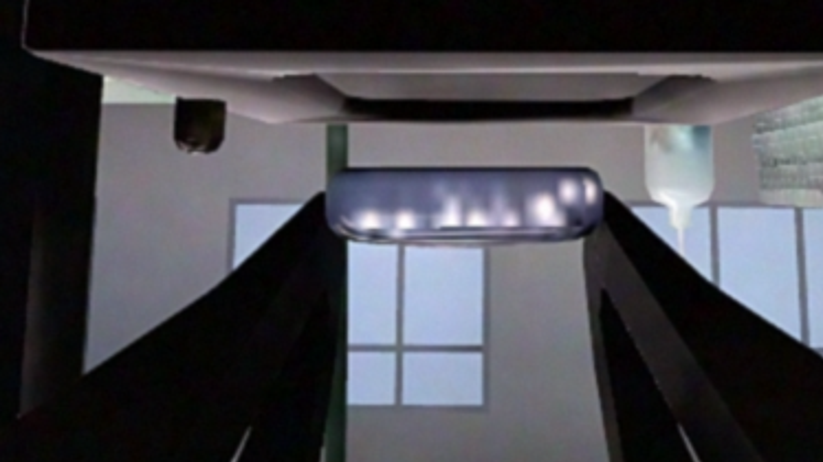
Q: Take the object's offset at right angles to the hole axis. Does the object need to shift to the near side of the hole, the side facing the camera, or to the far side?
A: near
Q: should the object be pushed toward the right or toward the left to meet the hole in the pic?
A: toward the right
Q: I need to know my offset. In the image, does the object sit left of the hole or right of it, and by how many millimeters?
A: Left of it, 4.2 mm
